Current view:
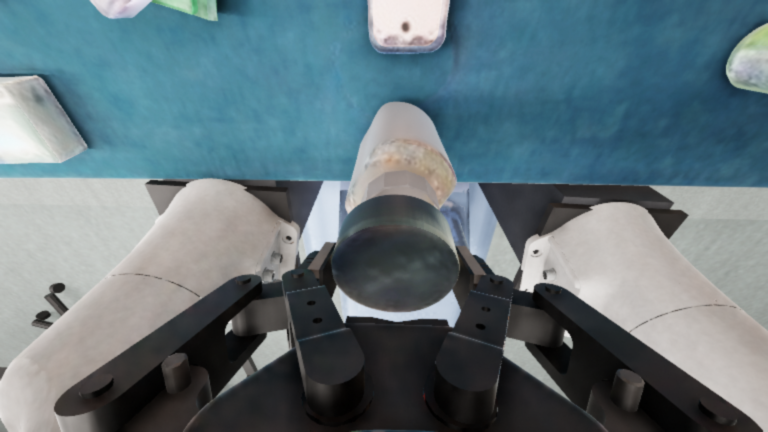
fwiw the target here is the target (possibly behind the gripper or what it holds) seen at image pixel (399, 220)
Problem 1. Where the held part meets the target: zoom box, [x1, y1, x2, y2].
[300, 120, 510, 330]
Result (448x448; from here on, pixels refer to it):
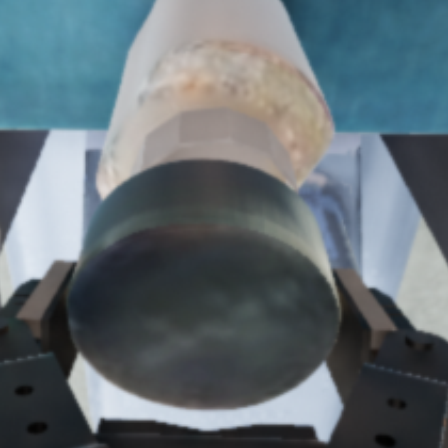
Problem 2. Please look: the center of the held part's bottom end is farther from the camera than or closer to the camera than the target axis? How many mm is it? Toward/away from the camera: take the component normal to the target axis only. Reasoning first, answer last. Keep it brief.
Leading end at (203, 259), target at (213, 214)
Gap along the axis ≈ 35.5 mm
Pushed straight on, it lands at (201, 183)
Its miss has a component of 31.2 px closer to the camera
Scale that way ≈ 2.65 px/mm
Offset = 31.2 / 2.65 = 11.8 mm
=> Closer, 11.8 mm
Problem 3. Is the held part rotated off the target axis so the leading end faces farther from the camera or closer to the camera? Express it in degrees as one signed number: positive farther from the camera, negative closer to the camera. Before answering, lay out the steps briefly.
Leading end at (203, 259)
20 mm back along its center line: (202, 316)
If it were straight, that would be at (204, 316)
The difference has a component of 0.6 px farther from the camera
At about 3.1 px/mm, that's 0.6 / 3.1 = 0.2 mm
Its back end leans asin(0.2 / 20) = 1° that way, so its leading end points closer to the camera
=> -1
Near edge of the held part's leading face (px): (199, 157)
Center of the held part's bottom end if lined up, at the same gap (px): (216, 292)
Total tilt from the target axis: 1°
